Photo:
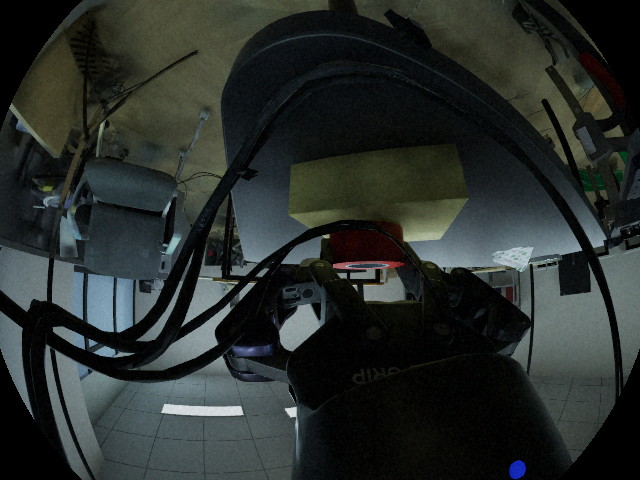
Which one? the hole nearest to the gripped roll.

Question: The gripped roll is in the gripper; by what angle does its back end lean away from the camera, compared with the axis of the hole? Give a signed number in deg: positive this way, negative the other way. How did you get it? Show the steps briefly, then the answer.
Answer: If it were straight, the gripped roll would be seen about 76° from end-on
It's seen about 76° from end-on
Its back end leans 76 - 76 = 0°
=> 0

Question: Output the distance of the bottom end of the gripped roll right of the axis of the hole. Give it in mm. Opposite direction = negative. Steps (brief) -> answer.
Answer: Leading end at (366, 231), hole at (364, 228)
Gap along the axis ≈ 2.7 mm
Pushed straight in, it lands at (366, 227)
Its miss has a component of 1.7 px right
Scale that way ≈ 1.41 px/mm
Offset = 1.7 / 1.41 = 1.2 mm
=> 1.2

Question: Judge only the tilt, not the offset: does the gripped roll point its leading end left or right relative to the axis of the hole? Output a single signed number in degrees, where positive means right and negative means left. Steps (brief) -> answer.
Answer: Leading end at (366, 231)
20 mm back along its center line: (366, 259)
If it were straight, that would be at (367, 259)
The difference has a component of 0.2 px left
At about 1.46 px/mm, that's 0.2 / 1.46 = 0.1 mm
Its back end leans asin(0.1 / 20) = 0° that way
=> 0

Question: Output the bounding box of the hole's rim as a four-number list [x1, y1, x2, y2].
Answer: [327, 217, 401, 236]

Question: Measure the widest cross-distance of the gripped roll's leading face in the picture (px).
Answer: 73 px

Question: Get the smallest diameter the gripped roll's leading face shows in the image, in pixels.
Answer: 19 px

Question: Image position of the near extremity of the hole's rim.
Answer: (363, 217)

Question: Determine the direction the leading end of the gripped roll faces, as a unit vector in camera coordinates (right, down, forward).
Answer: [0.01, -0.98, 0.21]
